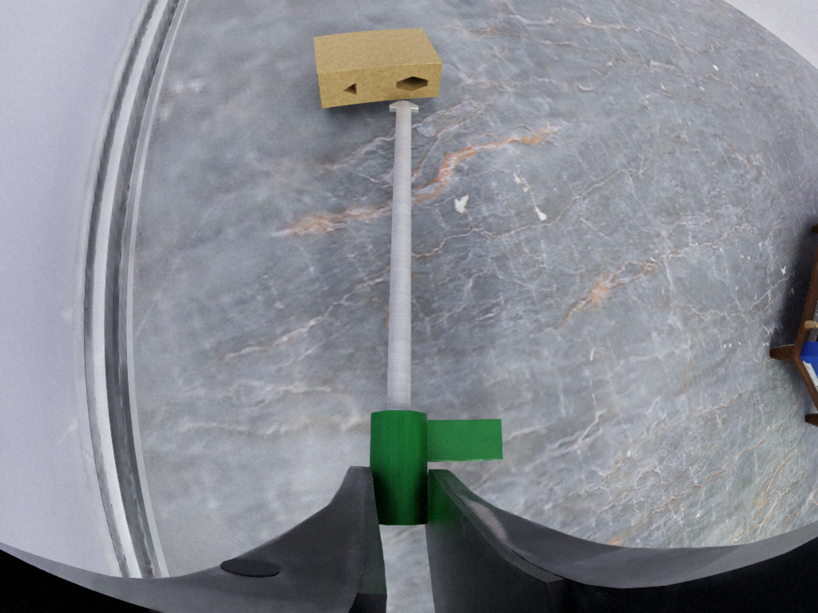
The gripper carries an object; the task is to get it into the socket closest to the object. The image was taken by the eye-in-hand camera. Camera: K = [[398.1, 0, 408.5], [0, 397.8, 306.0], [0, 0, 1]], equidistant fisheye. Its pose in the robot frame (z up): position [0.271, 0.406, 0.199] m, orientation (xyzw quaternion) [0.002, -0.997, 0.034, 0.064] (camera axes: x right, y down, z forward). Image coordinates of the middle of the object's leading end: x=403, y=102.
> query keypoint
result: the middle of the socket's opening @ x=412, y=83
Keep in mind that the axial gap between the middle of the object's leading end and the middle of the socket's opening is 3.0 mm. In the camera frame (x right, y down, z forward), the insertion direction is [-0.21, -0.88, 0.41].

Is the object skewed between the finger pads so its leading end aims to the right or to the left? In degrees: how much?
1° left
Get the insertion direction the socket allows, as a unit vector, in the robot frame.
[0.17, -0.91, -0.38]
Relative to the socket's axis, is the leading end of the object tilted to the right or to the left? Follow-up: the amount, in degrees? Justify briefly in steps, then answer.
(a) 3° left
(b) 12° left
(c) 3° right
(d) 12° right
Leading end at x=403, y=102
50 mm back along its center line: x=402, y=171
If it were straight, that would be at x=428, y=170
The difference has a component of 24.4 px to the left
At about 2.43 px/mm, that's 24.4 / 2.43 = 10.0 mm
Its rear end leans asin(10.0 / 50) = 12° that way, so its leading end points to the right
Answer: d
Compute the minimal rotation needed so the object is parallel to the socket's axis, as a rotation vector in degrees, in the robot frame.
[1, -5, 12]
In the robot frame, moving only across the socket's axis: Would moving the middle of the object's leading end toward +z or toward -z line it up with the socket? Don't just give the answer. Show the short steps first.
Move to the right ≈ 7.2 mm, along [-0.90, -0.30, 0.32]
Move further from the camera ≈ -7.2 mm, along [-0.40, 0.29, -0.87]
z: 7.2 × 0.32 + -7.2 × -0.87 = 8.6 mm
Answer: +z
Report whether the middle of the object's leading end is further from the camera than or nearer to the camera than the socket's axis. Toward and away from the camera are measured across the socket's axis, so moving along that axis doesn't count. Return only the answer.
further
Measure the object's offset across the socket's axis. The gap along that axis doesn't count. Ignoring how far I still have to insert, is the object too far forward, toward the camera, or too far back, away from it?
It's too far back.
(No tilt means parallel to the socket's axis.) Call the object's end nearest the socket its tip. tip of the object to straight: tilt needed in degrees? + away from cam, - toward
-5°
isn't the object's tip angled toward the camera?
no
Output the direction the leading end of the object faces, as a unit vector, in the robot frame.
[-0.05, -0.93, -0.37]
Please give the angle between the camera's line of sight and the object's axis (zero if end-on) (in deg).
35
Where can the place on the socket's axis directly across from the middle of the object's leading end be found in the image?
x=413, y=87
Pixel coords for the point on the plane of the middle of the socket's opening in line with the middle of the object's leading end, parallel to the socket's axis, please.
x=402, y=99
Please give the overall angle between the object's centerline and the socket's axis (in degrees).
12
